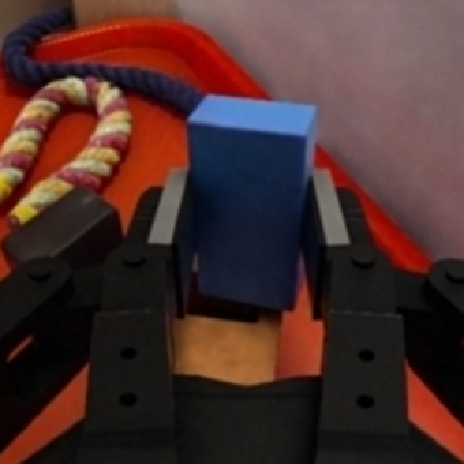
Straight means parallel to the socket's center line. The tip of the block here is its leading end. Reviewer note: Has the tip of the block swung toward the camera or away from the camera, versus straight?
The tip has swung 8° toward the camera.
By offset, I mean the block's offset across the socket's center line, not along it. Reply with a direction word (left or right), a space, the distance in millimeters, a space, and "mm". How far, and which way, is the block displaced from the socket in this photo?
right 12.6 mm
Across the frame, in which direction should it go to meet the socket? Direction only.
left
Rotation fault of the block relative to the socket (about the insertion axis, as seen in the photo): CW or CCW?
CW
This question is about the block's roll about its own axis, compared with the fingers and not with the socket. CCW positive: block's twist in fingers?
-15°
